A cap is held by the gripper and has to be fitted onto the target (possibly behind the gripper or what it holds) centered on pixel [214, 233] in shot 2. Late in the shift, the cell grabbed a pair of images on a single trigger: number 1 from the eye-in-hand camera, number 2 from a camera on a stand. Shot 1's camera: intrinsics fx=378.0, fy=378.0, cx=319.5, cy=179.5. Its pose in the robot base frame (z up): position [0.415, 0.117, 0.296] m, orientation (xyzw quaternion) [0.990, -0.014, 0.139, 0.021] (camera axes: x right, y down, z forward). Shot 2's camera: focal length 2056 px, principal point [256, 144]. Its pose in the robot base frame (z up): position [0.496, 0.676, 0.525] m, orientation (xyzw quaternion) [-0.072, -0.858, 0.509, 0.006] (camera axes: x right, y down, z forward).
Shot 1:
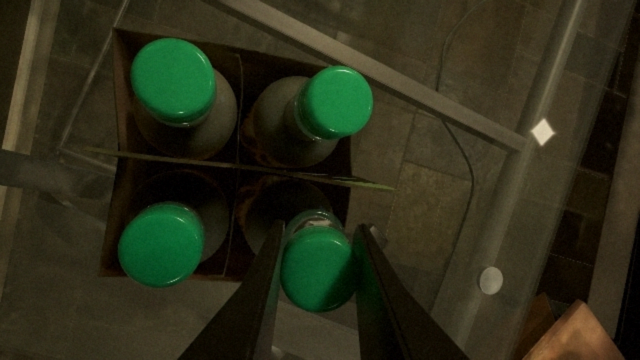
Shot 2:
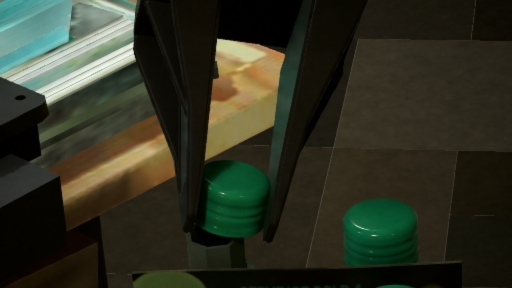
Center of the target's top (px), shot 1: [327, 251]
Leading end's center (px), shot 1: [318, 261]
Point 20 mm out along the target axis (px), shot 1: [346, 265]
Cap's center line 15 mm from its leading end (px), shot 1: [319, 273]
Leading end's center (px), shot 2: [226, 218]
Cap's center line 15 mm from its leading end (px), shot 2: [234, 180]
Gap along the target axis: 3.9 mm
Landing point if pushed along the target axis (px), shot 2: [227, 228]
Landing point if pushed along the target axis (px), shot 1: [315, 258]
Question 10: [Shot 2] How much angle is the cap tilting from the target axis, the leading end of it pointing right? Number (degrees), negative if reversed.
-14
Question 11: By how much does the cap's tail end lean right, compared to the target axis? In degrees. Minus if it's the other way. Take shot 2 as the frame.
14
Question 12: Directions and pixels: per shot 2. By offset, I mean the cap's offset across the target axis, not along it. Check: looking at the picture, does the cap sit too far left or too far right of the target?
Too far right
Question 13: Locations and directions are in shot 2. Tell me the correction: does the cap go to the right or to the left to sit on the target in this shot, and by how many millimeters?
To the left, 4.5 millimeters
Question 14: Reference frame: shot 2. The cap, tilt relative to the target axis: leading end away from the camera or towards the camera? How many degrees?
Towards, 1°
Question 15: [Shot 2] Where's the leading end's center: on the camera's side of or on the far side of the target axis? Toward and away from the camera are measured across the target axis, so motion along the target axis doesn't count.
Far side
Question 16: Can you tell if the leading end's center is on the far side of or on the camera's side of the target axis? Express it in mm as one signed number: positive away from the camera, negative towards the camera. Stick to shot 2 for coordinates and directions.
2.5
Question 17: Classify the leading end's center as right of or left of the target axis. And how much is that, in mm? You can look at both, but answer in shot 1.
Left, 4.6 mm
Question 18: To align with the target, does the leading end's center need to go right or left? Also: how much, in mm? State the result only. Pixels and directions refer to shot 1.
Right, 4.6 mm
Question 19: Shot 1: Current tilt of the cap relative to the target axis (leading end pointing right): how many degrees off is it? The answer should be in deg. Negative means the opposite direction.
14
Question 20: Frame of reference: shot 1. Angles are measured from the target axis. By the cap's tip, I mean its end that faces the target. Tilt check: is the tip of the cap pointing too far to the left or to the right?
right
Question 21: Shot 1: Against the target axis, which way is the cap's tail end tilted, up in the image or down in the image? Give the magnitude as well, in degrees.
0°
